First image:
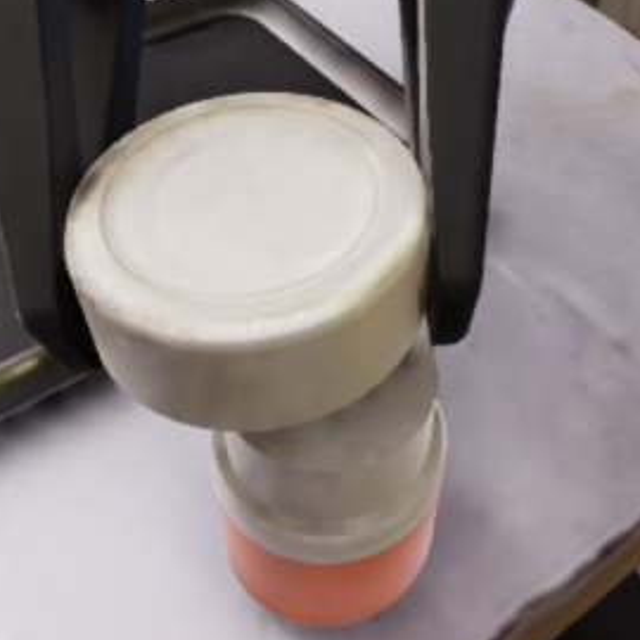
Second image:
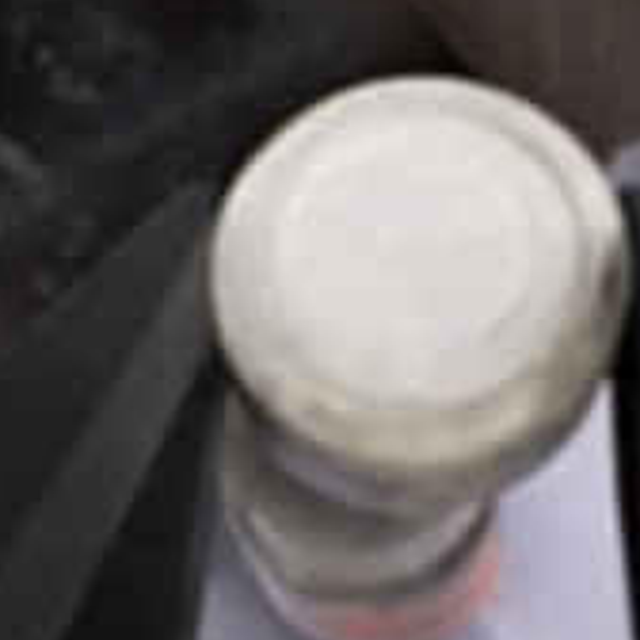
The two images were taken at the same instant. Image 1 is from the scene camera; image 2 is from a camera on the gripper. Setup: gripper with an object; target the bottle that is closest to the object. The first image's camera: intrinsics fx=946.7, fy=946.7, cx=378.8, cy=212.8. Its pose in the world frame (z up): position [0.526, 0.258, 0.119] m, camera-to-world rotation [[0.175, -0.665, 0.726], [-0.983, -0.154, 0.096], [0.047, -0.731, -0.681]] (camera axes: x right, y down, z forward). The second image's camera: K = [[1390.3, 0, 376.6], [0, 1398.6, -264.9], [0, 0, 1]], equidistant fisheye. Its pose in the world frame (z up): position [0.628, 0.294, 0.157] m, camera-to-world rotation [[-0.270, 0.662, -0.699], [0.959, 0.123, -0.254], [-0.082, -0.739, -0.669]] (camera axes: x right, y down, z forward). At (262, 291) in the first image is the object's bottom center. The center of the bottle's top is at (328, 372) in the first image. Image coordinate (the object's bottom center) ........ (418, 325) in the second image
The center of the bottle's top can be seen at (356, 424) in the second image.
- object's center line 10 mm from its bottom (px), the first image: (251, 213)
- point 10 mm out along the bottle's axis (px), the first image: (329, 312)
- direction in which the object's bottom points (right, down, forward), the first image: [0.01, 0.74, 0.68]
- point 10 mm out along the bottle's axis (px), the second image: (344, 385)
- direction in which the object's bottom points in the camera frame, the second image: [0.03, 0.73, 0.68]
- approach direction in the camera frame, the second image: [0.08, 0.74, 0.67]
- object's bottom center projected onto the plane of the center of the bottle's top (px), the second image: (429, 396)
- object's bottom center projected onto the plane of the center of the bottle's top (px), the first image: (268, 395)
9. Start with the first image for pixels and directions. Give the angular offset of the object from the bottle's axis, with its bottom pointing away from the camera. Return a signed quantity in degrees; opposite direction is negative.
-1
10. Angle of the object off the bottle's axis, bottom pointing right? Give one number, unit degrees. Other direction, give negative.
3
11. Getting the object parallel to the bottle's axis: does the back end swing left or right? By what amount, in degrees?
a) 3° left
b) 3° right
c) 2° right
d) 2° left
b
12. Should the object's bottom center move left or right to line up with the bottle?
right
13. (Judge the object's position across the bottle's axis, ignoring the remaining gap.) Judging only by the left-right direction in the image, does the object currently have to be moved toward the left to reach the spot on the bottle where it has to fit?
No
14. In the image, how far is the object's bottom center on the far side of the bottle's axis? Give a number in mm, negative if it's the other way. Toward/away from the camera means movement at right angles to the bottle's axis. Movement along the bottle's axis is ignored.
-2.7
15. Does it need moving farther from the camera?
Yes.
